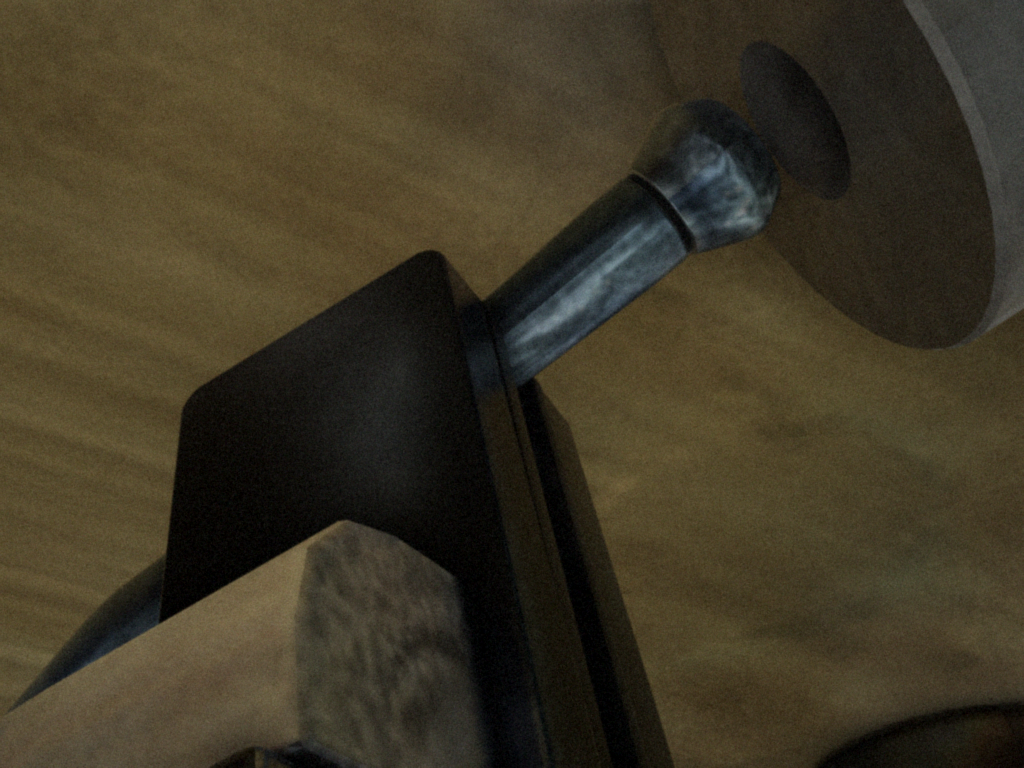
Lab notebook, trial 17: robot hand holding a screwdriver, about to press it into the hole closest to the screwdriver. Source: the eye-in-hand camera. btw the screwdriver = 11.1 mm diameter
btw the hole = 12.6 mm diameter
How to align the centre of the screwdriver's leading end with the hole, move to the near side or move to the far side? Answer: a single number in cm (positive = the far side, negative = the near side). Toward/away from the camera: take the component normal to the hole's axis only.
0.05
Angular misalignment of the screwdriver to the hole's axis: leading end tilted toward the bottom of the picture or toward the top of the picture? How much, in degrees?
7° up
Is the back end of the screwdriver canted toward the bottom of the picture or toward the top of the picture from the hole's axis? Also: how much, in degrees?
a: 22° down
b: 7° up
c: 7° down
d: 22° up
c
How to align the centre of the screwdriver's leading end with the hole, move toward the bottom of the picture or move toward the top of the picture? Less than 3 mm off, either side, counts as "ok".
ok
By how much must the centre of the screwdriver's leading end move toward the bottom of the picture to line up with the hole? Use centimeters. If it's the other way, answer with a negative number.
0.05
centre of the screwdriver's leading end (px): (742, 146)
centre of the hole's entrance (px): (792, 123)
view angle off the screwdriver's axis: 70°
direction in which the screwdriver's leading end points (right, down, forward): [0.77, -0.63, 0.01]
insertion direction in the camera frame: [0.84, -0.54, 0.02]
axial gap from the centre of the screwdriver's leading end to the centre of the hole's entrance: 0.41 cm
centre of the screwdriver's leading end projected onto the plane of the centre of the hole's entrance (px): (791, 115)
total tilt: 7°
